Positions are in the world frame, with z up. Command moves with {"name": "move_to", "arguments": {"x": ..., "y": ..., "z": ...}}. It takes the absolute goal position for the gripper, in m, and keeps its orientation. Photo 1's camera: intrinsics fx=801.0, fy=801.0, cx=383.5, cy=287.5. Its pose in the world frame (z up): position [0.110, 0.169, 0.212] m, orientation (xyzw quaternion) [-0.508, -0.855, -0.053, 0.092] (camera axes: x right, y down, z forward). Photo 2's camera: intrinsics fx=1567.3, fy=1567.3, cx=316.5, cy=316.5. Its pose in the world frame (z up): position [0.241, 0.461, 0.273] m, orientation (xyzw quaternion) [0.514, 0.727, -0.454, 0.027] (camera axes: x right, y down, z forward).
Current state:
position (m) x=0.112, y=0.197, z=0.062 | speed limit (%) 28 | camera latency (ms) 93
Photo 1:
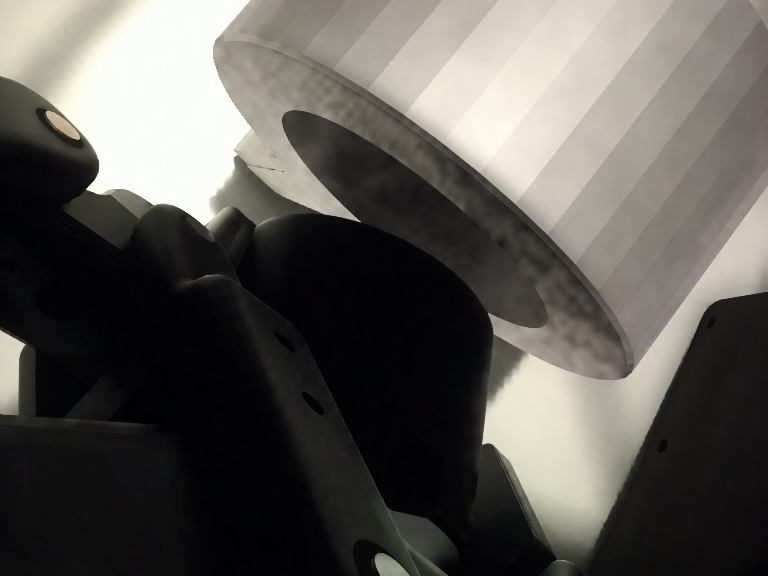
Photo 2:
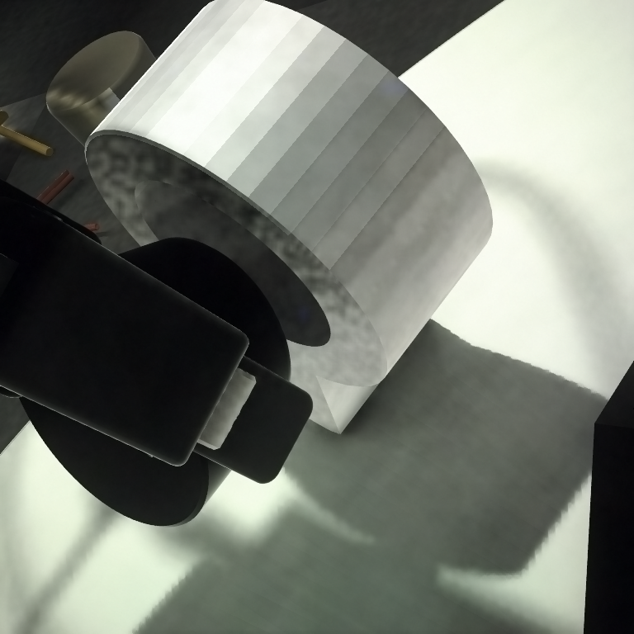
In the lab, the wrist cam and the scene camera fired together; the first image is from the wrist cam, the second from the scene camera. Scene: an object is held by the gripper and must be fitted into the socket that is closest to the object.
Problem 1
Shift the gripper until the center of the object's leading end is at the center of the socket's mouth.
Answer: {"name": "move_to", "arguments": {"x": 0.098, "y": 0.197, "z": 0.067}}
